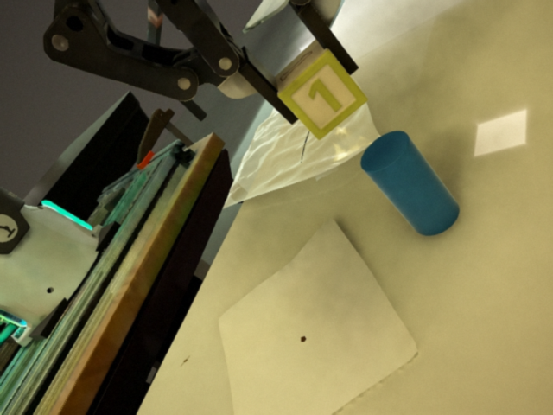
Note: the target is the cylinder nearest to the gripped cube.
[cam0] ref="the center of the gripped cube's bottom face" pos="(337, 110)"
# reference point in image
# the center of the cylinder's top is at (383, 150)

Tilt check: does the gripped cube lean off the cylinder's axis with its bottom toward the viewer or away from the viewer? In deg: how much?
2° toward

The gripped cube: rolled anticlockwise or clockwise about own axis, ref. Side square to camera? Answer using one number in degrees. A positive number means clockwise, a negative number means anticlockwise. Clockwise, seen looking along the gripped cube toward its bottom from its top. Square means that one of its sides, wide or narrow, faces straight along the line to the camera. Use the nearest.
+3
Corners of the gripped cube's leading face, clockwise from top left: (310, 119), (353, 82), (369, 100), (319, 142)
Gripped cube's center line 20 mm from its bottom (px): (311, 80)
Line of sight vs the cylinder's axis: 58°
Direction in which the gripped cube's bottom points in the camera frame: [0.67, 0.60, 0.44]
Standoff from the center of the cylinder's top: 33.6 mm
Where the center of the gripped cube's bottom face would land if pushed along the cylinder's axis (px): (373, 155)
